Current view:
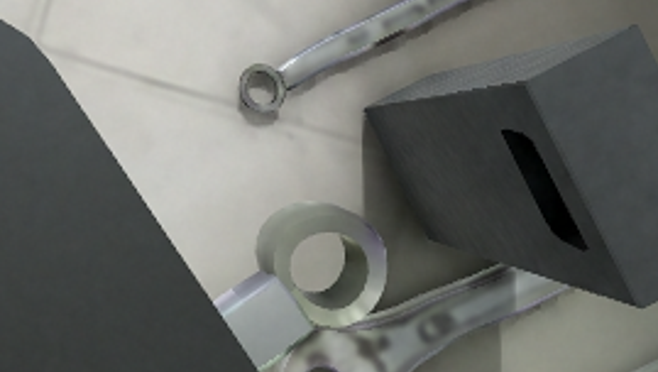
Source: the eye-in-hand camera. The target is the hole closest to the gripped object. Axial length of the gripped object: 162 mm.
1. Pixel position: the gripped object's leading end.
(371, 228)
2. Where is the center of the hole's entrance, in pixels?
(542, 188)
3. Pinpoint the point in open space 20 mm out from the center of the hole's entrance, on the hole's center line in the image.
(447, 236)
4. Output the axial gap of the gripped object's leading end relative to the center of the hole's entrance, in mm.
32 mm
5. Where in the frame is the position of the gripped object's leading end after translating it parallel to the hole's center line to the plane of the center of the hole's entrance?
(520, 153)
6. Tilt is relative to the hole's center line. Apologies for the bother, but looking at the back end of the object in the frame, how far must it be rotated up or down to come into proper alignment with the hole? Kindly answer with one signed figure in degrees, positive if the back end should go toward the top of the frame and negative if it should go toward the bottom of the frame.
+8°
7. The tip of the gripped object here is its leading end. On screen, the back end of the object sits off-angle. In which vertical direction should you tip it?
Up
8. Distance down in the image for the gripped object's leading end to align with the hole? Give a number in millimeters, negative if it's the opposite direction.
+8
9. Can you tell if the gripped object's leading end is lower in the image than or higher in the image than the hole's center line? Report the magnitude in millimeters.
higher, 8 mm
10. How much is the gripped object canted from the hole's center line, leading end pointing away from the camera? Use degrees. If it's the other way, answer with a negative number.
+1
